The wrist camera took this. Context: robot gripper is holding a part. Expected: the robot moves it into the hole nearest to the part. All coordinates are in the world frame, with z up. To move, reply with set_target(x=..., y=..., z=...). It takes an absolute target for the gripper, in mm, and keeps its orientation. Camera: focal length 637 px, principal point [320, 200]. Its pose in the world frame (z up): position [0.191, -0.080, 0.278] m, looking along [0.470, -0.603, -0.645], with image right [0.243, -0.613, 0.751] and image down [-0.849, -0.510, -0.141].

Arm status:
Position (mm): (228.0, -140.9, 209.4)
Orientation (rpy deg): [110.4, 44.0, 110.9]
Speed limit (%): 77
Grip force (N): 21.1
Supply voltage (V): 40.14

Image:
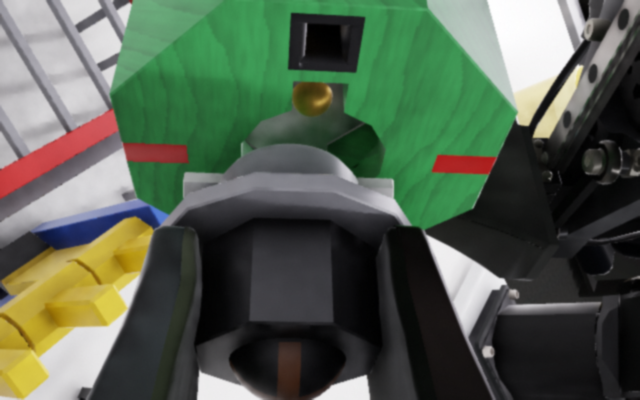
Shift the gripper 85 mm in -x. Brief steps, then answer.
Now at (228.0, -140.9, 209.4)
Move by (-85.0, 0.0, 0.0)
x: 228.0 - 85.0 = 143.0
y: -140.9 + 0.0 = -140.9
z: 209.4 + 0.0 = 209.4
=> set_target(x=143.0, y=-140.9, z=209.4)
